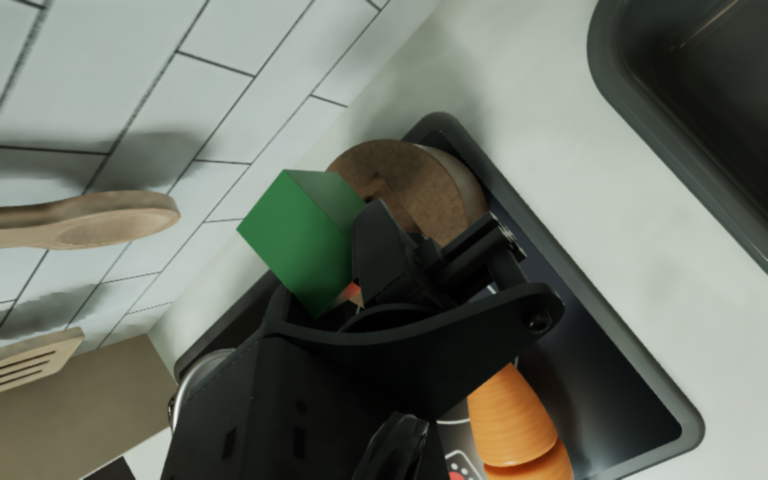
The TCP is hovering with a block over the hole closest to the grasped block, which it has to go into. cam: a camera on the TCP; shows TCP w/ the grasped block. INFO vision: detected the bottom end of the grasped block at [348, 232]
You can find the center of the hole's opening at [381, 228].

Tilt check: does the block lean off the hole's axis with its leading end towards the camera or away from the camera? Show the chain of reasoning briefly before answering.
Leading end at [348, 232]
30 mm back along its center line: [309, 242]
If it were straight, that would be at [301, 242]
The difference has a component of 7.9 px towards the camera
At about 2.59 px/mm, that's 7.9 / 2.59 = 3.1 mm
Its rear end leans asin(3.1 / 30) = 6° that way, so its leading end points away from the camera
So: away
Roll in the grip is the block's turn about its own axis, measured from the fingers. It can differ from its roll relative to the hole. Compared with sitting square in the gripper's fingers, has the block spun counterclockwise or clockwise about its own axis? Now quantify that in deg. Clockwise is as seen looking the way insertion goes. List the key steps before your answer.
Across its leading end, its midline runs from [315, 196] to [383, 269]
Square in the fingers, that would run from [318, 193] to [379, 272]
So it's rolled about 5° counterclockwise
So: counterclockwise, 5 degrees
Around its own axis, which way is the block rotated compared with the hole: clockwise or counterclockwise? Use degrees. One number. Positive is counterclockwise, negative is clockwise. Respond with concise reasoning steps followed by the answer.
Across its leading end, its midline runs from [315, 196] to [383, 269]
Matched to the hole, that would run from [319, 193] to [379, 273]
So it's rolled about 6° counterclockwise
So: 6
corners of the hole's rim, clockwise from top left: [334, 211], [376, 170], [433, 246], [385, 284]
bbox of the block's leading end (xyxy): [295, 171, 406, 292]
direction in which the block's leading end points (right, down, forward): [0.33, -0.12, 0.94]
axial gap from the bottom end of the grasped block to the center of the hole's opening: 27.4 mm
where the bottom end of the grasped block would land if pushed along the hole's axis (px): [380, 225]
